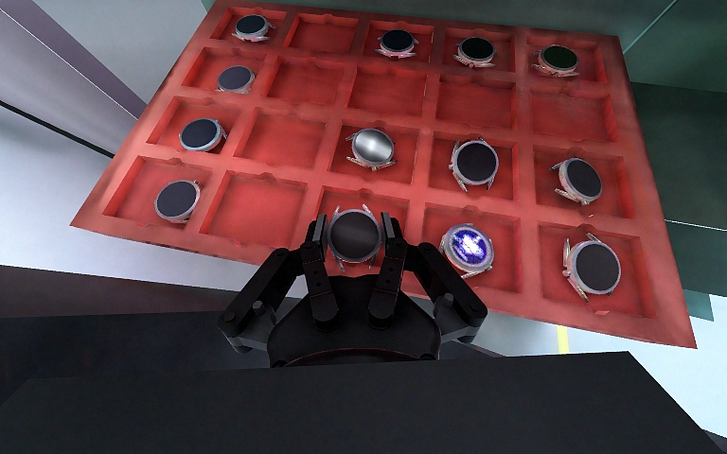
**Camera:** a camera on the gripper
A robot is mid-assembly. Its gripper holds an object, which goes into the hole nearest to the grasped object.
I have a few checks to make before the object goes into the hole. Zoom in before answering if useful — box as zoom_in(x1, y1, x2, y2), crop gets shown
zoom_in(250, 140, 440, 330)
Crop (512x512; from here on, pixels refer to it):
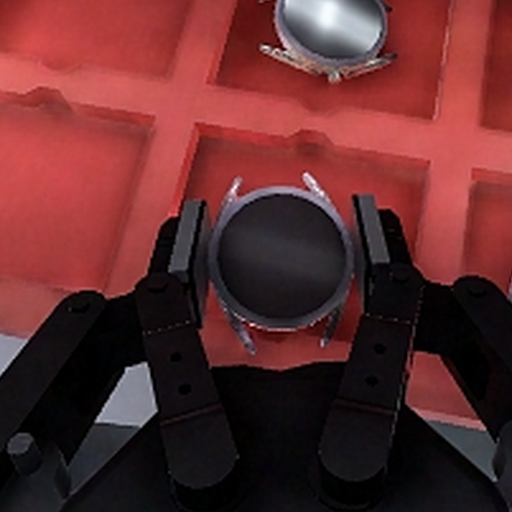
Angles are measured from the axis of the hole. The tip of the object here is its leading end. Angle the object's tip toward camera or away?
toward
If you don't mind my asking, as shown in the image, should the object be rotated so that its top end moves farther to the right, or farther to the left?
Its top end should move 6° farther to the left.
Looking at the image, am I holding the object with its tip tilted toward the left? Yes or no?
Yes
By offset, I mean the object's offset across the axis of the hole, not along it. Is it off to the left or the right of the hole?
left
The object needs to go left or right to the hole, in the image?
Right
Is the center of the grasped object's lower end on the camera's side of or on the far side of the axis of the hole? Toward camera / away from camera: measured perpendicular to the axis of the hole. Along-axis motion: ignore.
Camera's side
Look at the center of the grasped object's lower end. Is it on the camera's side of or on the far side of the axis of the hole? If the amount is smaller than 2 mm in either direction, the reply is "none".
Camera's side
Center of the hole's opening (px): x=292, y=229
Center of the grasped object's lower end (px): x=280, y=261
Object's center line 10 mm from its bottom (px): x=282, y=255
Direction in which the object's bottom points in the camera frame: [-0.10, 0.24, 0.97]
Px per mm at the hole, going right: 2.8
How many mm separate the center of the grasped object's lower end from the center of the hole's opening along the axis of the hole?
Unclear from this far: about 10 to 33 mm. A closer look would help.
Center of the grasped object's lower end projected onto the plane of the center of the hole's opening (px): x=282, y=273
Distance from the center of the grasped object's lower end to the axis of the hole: 16.8 mm
